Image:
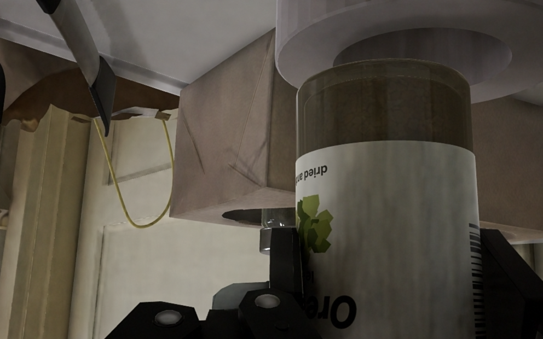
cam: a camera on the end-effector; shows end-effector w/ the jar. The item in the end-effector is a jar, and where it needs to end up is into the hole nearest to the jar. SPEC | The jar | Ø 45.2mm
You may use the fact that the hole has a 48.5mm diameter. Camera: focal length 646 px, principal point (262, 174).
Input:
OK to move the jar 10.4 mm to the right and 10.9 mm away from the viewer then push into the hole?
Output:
Yes. It's already straight, so go ahead.

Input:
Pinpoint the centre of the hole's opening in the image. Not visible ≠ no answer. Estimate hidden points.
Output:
(419, 65)

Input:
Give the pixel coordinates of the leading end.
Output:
(380, 87)

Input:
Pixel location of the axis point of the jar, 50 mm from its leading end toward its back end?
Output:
(386, 277)

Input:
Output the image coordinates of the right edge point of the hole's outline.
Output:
(511, 60)

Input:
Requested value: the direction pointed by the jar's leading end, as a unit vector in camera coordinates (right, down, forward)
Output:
[0.01, -0.98, 0.21]

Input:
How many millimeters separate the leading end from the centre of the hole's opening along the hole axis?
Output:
10.1 mm

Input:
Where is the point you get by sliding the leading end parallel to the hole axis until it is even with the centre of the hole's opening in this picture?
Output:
(380, 51)

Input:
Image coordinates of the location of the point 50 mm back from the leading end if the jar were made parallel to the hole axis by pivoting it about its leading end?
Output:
(382, 277)
